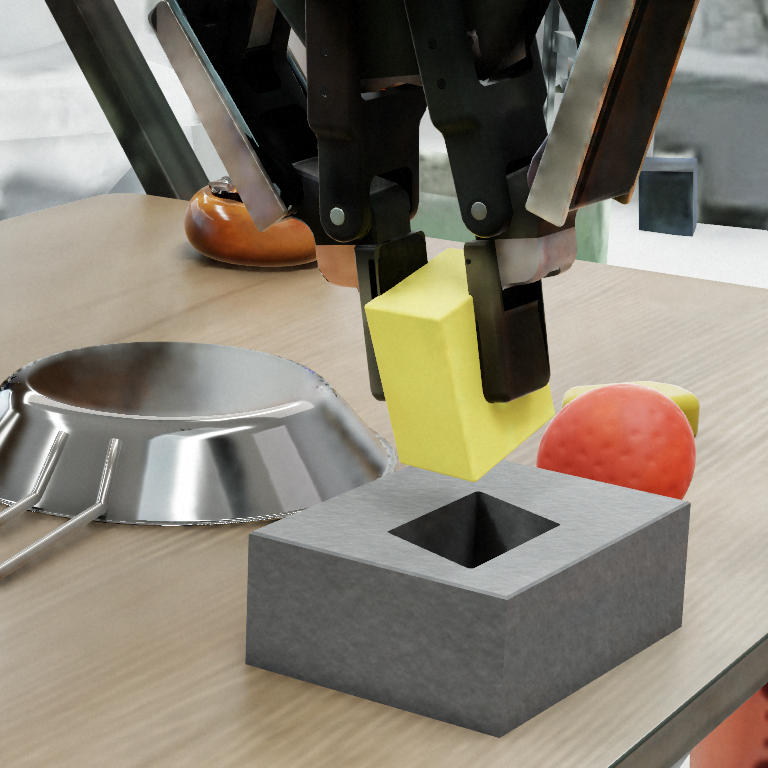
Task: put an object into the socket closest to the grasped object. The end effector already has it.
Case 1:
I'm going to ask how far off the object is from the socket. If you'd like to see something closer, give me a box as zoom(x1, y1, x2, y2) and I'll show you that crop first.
zoom(260, 170, 690, 600)
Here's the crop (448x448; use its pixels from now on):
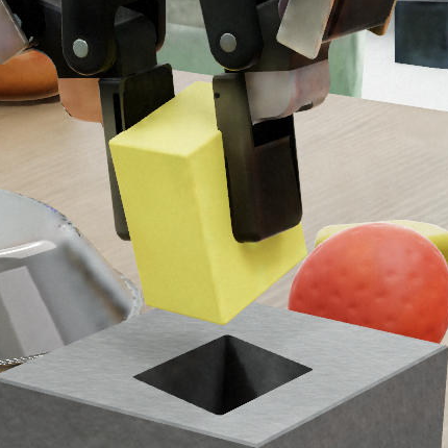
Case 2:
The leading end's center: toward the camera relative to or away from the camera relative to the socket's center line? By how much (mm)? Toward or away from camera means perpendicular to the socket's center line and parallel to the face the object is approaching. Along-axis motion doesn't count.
Away, 5.7 mm
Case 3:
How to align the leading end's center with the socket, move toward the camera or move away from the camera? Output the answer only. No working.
Toward
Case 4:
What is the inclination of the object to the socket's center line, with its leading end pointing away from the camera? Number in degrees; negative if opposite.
5
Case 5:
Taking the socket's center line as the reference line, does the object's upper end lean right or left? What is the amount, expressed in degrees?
Left, 14°
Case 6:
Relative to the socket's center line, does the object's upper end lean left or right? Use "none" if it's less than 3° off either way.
Left
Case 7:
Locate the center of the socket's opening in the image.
(223, 373)
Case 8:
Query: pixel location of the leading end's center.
(227, 281)
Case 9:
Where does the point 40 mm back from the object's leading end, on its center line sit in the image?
(192, 117)
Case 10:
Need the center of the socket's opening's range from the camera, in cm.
60.4 cm
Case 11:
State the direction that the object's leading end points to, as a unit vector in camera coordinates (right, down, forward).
[0.21, 0.92, 0.32]
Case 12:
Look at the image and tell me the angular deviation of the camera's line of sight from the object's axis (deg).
69°
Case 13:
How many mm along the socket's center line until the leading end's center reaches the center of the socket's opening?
20.2 mm
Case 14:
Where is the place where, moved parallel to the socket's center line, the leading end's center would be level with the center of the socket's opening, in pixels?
(223, 365)
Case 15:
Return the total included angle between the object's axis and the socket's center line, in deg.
15°
